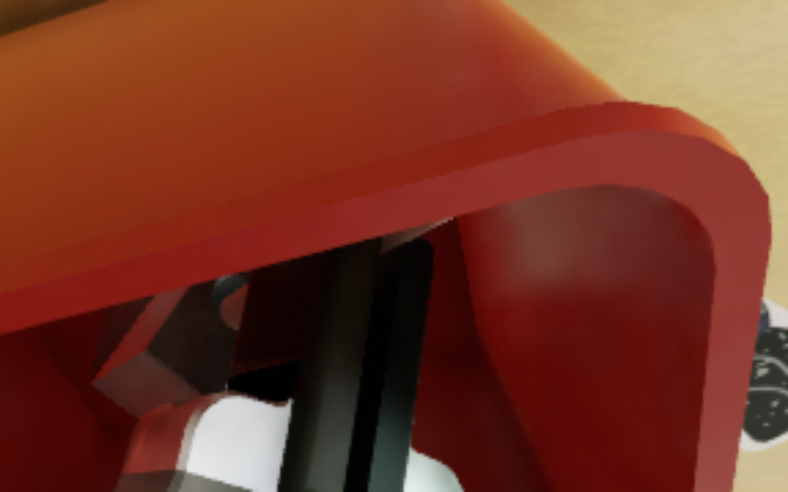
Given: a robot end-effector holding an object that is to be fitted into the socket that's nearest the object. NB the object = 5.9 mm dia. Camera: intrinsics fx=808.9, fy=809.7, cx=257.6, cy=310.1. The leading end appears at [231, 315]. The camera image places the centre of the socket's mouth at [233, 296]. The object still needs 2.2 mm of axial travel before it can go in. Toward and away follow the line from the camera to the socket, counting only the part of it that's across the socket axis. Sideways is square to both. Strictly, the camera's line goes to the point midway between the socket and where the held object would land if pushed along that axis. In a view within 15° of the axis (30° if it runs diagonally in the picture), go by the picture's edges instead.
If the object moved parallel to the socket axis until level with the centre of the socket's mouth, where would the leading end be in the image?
[226, 318]
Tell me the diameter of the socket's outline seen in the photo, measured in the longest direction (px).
46 px
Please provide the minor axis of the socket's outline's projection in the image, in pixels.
41 px
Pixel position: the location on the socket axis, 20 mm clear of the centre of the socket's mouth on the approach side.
[286, 263]
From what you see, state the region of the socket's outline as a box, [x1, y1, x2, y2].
[211, 274, 254, 319]
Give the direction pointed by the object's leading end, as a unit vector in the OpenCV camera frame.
[-0.55, 0.31, 0.77]
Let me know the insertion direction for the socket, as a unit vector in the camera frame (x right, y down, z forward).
[-0.42, 0.23, 0.88]
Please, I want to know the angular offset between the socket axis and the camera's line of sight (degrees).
27°
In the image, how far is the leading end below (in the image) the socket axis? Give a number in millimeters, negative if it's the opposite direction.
2.5
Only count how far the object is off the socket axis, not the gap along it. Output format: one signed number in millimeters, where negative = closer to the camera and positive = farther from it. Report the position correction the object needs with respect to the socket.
3.1
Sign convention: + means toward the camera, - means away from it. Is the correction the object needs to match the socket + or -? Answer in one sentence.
The correction is -.
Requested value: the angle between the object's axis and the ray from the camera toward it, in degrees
37°
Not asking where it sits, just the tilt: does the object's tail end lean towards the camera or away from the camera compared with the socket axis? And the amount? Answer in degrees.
Can't tell exactly from this view: probably between 5° towards and 35° away. A closer look or another angle would help.
